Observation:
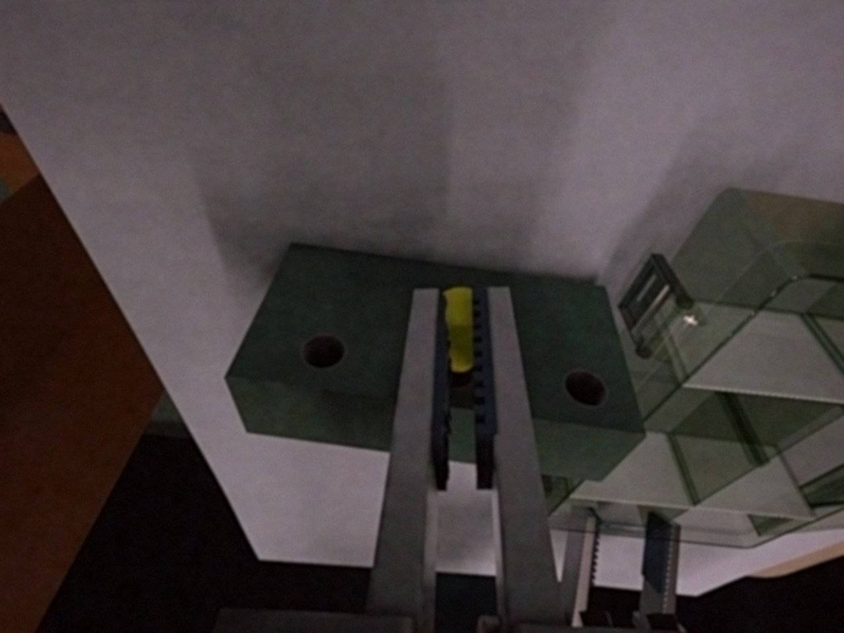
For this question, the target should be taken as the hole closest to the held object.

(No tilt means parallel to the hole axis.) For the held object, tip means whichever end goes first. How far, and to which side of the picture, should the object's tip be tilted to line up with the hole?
7° to the left
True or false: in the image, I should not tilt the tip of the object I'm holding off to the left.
False
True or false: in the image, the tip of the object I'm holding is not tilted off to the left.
True
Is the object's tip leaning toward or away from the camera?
It's leaning away from the camera.
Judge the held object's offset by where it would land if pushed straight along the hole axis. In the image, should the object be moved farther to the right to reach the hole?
No
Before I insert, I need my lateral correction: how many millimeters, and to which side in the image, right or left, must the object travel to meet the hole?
1 mm, left
